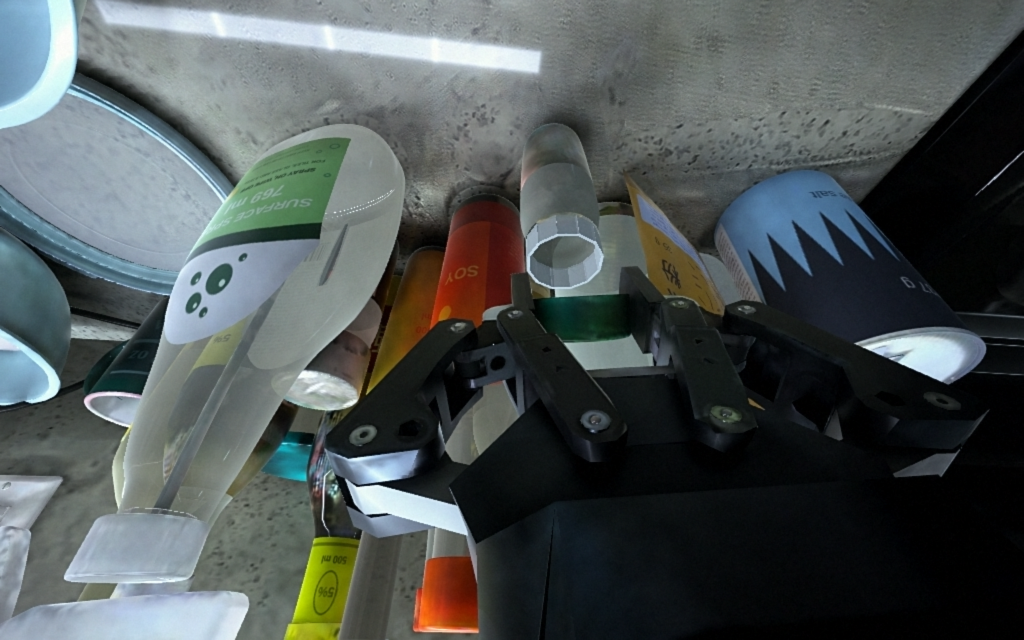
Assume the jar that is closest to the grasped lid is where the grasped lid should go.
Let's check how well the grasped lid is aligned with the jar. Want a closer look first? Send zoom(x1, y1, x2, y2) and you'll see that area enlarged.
zoom(480, 170, 710, 400)
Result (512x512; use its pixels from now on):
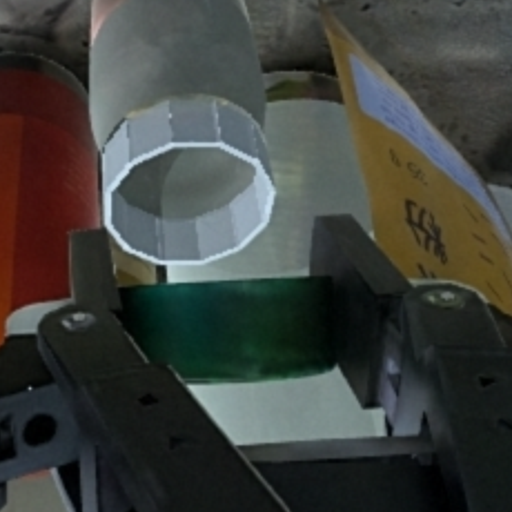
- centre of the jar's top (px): (188, 208)
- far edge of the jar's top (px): (195, 264)
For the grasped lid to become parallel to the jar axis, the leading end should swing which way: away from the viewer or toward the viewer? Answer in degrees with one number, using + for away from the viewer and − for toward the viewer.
+40
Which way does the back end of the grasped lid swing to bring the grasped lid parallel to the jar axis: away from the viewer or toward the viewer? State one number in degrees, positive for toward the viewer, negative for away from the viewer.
+40
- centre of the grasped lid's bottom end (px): (216, 278)
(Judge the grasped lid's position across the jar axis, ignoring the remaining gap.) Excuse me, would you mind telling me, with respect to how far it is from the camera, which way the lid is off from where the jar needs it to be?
Too near the camera
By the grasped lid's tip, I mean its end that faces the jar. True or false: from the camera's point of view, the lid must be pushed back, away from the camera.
True
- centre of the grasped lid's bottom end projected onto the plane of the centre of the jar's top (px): (202, 179)
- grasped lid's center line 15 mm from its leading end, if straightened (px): (224, 341)
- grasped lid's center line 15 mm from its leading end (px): (221, 357)
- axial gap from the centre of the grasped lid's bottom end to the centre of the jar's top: 27.2 mm
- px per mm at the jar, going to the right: 4.7
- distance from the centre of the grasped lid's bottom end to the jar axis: 8.3 mm
